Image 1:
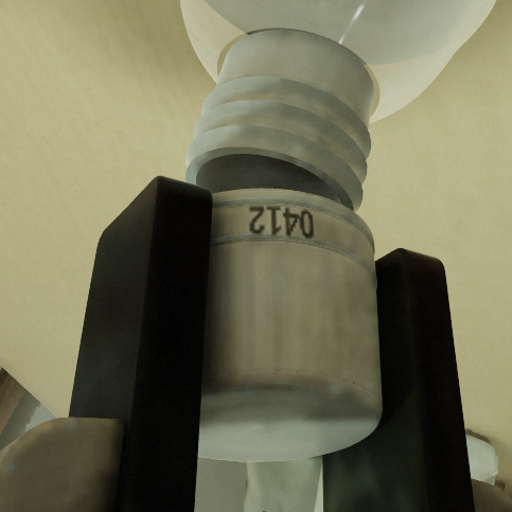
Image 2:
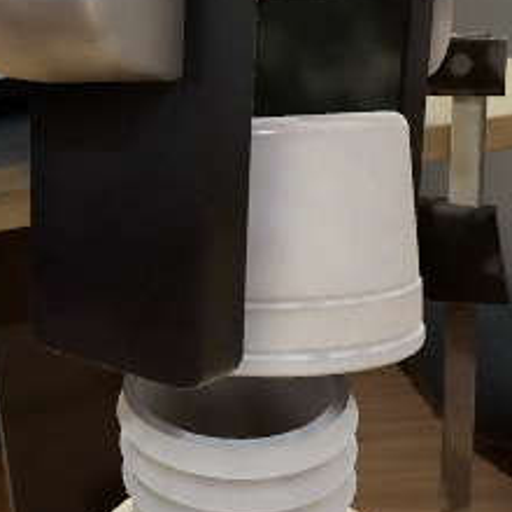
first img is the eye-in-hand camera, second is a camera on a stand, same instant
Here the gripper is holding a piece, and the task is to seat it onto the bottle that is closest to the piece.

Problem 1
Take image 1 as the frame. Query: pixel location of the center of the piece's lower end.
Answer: (259, 247)
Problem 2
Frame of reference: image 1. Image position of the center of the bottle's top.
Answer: (268, 197)
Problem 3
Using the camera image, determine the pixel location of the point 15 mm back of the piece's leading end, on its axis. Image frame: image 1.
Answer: (260, 356)
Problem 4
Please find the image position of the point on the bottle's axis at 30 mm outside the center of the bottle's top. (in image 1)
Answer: (211, 419)
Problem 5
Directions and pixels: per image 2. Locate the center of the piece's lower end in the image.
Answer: (262, 334)
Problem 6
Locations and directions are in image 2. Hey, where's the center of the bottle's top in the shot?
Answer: (232, 382)
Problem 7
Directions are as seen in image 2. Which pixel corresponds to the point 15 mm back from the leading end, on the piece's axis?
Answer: (258, 198)
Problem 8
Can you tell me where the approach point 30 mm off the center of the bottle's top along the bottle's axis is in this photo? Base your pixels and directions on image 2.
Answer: (224, 123)
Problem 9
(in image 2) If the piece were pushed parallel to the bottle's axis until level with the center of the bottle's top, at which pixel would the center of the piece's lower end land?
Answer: (263, 383)
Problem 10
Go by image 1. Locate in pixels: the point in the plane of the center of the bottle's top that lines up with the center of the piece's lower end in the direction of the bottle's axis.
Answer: (269, 209)
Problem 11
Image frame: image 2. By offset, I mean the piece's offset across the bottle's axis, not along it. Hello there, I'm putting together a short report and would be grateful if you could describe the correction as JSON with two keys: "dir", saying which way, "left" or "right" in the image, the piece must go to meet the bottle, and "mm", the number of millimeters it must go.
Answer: {"dir": "left", "mm": 3.3}
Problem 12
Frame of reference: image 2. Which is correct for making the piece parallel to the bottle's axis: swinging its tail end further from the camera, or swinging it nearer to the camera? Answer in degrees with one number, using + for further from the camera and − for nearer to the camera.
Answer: -14
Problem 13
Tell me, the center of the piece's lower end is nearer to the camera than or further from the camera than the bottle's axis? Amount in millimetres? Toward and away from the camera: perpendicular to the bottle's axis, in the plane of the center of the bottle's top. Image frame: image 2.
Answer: 0.0 mm
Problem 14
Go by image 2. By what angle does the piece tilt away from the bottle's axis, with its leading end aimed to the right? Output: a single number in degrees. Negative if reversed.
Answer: 0
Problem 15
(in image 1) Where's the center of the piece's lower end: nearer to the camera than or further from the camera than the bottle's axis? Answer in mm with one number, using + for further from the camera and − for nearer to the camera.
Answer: 3.3
